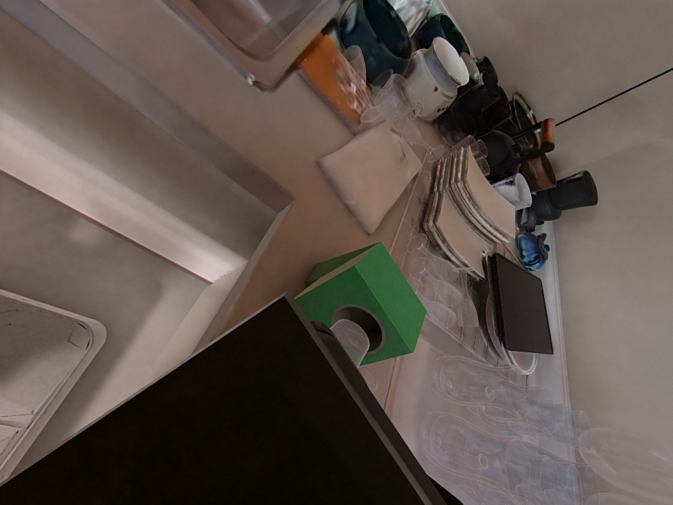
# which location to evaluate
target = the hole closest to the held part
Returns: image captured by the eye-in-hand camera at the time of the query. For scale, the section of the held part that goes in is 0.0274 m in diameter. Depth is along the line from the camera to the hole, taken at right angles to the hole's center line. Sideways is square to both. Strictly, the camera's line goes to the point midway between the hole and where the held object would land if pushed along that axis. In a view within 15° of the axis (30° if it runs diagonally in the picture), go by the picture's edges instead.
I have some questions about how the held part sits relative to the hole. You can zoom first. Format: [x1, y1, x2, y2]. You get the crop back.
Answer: [310, 300, 410, 400]
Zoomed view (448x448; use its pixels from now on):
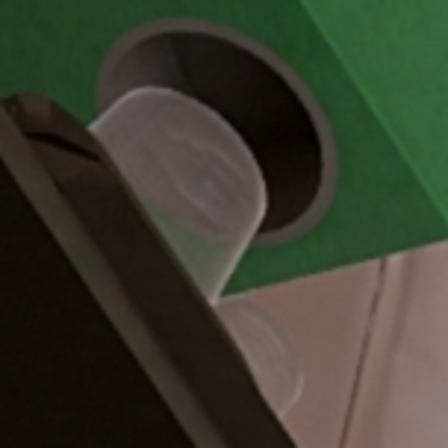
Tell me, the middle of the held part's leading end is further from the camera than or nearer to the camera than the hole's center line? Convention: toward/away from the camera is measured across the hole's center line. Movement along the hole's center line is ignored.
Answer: further
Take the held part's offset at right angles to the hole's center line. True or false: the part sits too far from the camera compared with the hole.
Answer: True
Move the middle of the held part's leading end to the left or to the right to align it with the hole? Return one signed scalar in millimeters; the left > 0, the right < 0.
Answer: -0.5
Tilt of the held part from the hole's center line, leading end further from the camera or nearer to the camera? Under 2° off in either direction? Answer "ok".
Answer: nearer
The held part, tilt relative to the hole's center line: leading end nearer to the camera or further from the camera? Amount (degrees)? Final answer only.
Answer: 9° nearer
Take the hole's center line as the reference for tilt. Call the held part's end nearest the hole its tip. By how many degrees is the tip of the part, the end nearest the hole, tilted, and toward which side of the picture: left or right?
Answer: 3° to the right
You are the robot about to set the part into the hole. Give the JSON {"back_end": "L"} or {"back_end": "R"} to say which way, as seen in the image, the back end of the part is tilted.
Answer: {"back_end": "L"}
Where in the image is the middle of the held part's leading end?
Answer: (189, 158)
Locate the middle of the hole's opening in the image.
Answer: (210, 134)
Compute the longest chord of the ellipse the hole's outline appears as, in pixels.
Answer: 239
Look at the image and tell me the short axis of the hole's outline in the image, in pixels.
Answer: 172
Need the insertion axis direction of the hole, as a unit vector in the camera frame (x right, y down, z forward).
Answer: [0.46, -0.32, 0.83]
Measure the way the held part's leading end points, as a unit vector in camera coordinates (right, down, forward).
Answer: [0.56, -0.40, 0.72]
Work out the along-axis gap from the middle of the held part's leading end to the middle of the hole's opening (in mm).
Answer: 2.2
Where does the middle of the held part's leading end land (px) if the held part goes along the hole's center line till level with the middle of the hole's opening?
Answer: (196, 149)
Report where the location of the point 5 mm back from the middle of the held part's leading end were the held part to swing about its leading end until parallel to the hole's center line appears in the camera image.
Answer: (173, 181)
